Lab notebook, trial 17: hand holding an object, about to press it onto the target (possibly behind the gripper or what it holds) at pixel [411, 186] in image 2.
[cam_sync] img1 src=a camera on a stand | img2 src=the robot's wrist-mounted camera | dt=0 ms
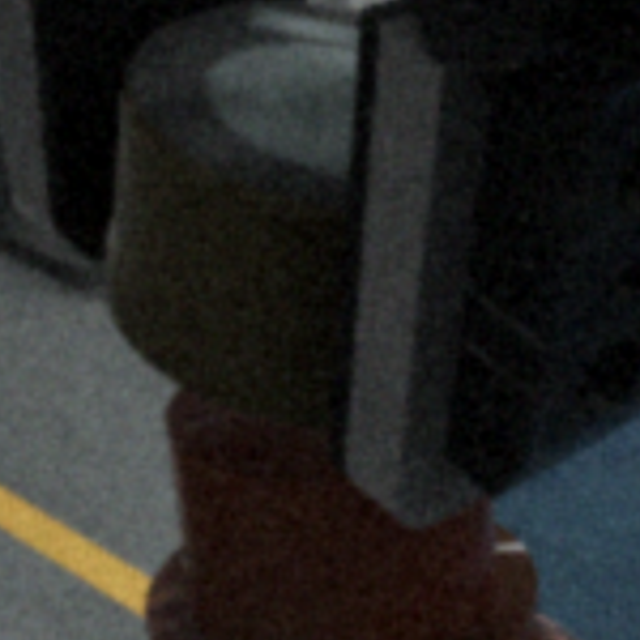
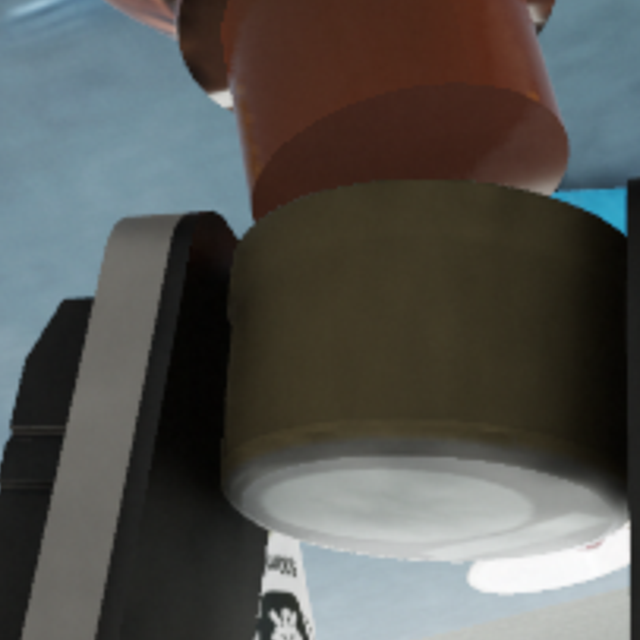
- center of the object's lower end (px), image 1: [321, 304]
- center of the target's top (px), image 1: [332, 405]
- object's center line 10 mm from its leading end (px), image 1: [334, 191]
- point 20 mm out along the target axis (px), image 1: [311, 160]
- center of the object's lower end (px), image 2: [438, 280]
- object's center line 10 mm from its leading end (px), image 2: [432, 405]
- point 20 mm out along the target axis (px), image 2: [467, 419]
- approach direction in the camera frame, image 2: [-0.19, -0.88, 0.44]
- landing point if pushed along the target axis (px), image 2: [415, 186]
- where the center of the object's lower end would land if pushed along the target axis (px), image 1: [330, 403]
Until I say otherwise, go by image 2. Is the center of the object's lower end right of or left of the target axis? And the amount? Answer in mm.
0.4 mm right
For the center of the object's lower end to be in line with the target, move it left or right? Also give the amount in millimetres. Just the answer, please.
0.4 mm left
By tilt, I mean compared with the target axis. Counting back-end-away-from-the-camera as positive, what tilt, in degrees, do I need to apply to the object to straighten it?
-2 degrees
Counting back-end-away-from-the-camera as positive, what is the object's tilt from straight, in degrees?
2 degrees
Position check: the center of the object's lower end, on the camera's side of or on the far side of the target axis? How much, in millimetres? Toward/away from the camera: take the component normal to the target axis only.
0.1 mm to the far side
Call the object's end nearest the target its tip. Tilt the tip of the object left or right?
Left
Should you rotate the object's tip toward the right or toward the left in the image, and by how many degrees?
Toward the left, 15°
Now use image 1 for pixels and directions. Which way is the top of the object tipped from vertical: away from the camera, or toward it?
toward
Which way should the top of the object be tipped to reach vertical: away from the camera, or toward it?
away
